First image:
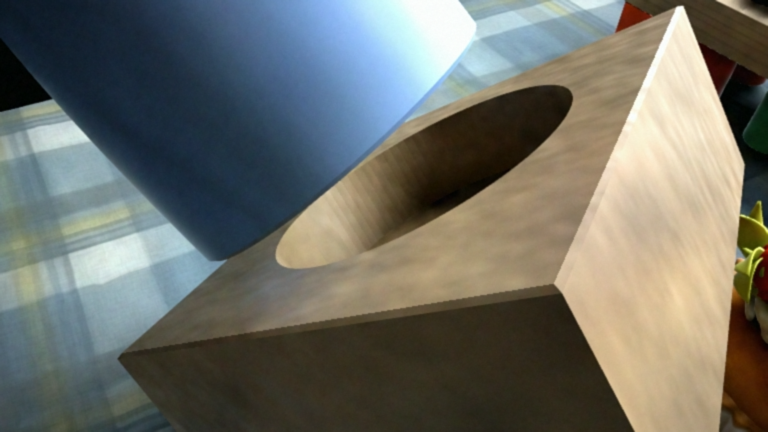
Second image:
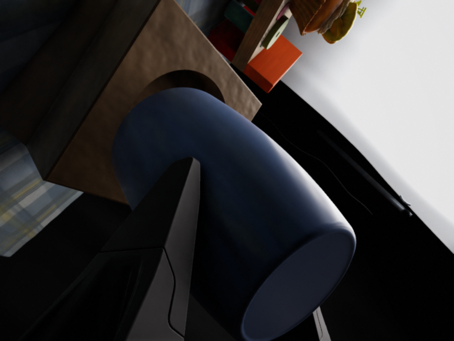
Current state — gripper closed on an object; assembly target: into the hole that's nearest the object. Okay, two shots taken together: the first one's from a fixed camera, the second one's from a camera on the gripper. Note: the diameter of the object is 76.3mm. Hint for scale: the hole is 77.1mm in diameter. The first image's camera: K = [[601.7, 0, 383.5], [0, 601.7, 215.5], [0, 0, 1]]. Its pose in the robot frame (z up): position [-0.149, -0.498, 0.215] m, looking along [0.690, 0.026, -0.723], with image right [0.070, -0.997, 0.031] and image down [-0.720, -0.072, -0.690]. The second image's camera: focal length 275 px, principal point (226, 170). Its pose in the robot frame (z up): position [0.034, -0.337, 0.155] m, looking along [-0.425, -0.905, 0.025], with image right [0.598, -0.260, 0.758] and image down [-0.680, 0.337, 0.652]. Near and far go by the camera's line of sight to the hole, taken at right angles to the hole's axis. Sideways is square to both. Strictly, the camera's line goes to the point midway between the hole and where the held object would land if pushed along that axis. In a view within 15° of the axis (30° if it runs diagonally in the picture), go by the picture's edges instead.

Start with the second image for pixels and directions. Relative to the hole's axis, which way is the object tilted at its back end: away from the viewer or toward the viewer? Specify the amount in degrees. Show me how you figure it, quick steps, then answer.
Leading end at (178, 151)
50 mm back along its center line: (219, 195)
If it were straight, that would be at (234, 190)
The difference has a component of 8.3 px toward the viewer
At about 1.25 px/mm, that's 8.3 / 1.25 = 6.6 mm
Its back end leans asin(6.6 / 50) = 8° that way, so its leading end points away from the viewer
Final answer: Toward, 8°
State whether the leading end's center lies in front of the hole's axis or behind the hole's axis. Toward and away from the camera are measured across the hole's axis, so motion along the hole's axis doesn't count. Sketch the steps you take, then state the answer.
The second image: leading end at (178, 151), hole at (181, 131)
The first image: leading end at (339, 141), hole at (415, 169)
Let g be the gap along the axis, d the offset away from the second image's camera, and s the offset downward in the second image
s ≈ 11.2 mm
In the second image it looks 4.6 mm out along the axis: 0.63 g + 0.78 d - 0.04 s = 4.6
In the first image it looks 13.7 mm out along the axis: 0.97 g - 0.15 d - 0.19 s = 13.7
Solving: g = 15.4 mm, d = -6.0 mm
Final answer: In front
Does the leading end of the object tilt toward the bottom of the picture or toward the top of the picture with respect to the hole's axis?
Up
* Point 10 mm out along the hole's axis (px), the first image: (394, 132)
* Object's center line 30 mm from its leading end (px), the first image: (245, 33)
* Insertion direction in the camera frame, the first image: [0.50, 0.82, 0.28]
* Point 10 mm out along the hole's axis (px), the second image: (190, 136)
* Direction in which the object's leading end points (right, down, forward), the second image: [-0.51, -0.47, 0.72]
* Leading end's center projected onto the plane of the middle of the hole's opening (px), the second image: (165, 141)
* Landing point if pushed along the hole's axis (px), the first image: (374, 198)
